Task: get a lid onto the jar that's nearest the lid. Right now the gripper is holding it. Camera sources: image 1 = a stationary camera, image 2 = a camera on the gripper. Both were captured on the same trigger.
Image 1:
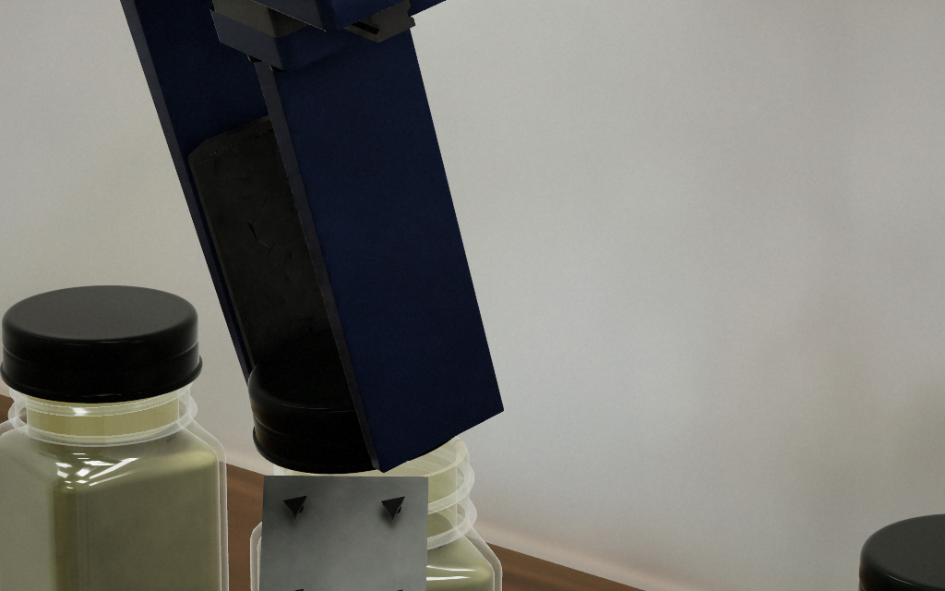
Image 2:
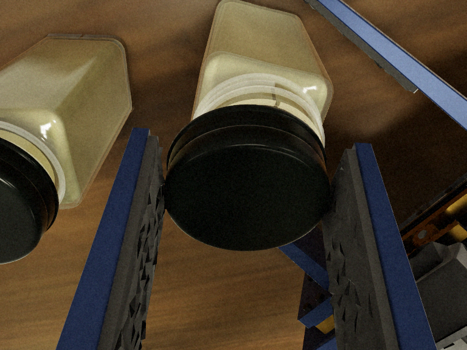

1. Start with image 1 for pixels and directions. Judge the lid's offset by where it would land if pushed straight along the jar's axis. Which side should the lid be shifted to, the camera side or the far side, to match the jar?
The camera side, 2.4 mm.
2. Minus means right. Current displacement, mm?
2.1 mm
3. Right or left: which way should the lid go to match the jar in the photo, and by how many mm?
Right, 2.1 mm
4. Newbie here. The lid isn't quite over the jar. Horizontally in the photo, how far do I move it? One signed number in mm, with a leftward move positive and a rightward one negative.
-2.1 mm
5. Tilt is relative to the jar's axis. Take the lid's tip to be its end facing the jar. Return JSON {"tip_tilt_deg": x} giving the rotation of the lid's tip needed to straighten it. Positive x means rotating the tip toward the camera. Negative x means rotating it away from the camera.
{"tip_tilt_deg": 6}
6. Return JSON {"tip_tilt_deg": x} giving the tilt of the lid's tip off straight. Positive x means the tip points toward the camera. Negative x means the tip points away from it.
{"tip_tilt_deg": -6}
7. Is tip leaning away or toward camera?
away
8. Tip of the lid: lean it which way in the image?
Left
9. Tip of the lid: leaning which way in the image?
Right
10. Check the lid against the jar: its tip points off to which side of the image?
Right
